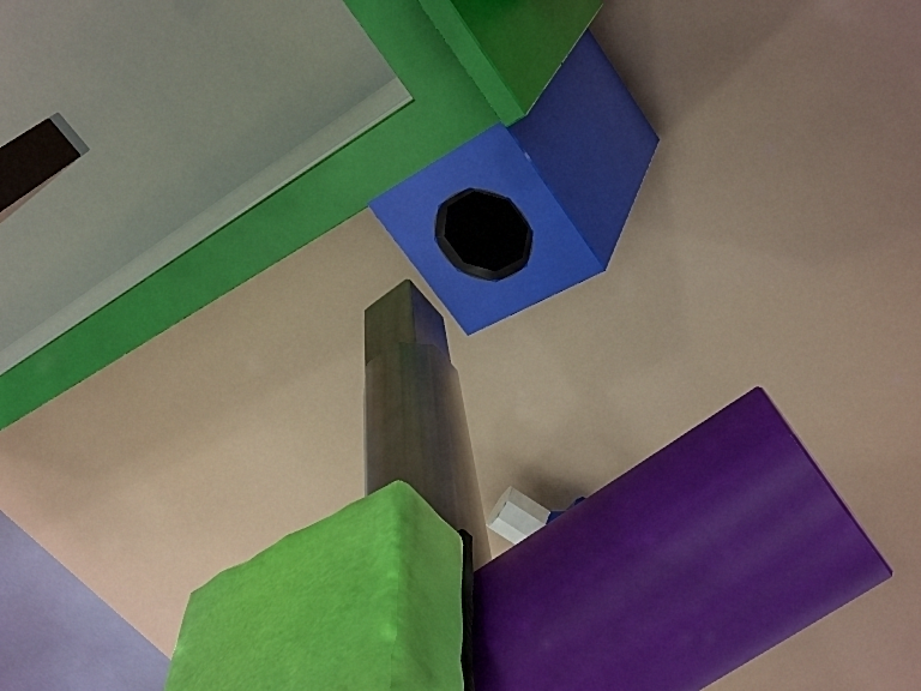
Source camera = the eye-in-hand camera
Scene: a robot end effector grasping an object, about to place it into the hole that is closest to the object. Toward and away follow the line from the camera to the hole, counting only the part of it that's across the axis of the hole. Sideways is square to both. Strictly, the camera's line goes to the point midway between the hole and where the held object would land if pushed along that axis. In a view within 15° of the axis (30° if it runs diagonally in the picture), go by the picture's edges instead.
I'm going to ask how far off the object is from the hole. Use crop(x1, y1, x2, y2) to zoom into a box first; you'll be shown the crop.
crop(220, 120, 600, 500)
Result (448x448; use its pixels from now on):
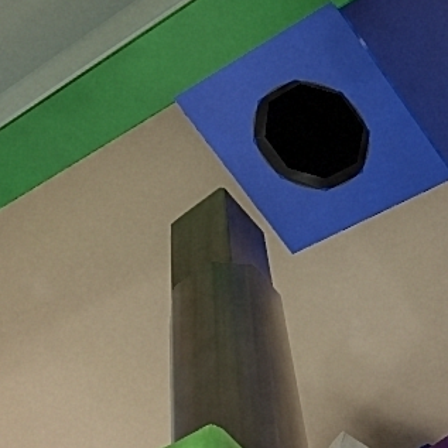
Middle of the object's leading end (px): (216,219)
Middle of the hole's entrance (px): (310,136)
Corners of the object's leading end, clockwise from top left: (174,215), (220,180), (257,222), (211,256)
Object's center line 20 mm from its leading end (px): (224,301)
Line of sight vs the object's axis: 25 deg
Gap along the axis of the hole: 21.7 mm
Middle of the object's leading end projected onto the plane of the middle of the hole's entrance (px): (274,132)
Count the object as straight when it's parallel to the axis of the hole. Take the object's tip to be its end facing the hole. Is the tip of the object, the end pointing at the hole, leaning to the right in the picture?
No
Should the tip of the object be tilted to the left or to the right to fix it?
The tip should be tilted to the right.
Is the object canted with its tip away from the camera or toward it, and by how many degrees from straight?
Tip away from the camera, 19°
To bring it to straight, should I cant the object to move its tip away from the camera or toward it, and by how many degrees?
Tip toward the camera, 19°
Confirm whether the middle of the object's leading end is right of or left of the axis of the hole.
Left
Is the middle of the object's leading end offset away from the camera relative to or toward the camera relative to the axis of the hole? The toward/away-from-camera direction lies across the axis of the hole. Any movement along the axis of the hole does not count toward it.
Away
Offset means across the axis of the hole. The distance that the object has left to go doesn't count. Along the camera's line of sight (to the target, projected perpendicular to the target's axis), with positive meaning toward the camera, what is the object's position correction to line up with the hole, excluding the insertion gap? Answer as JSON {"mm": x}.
{"mm": 2.7}
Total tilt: 25 deg
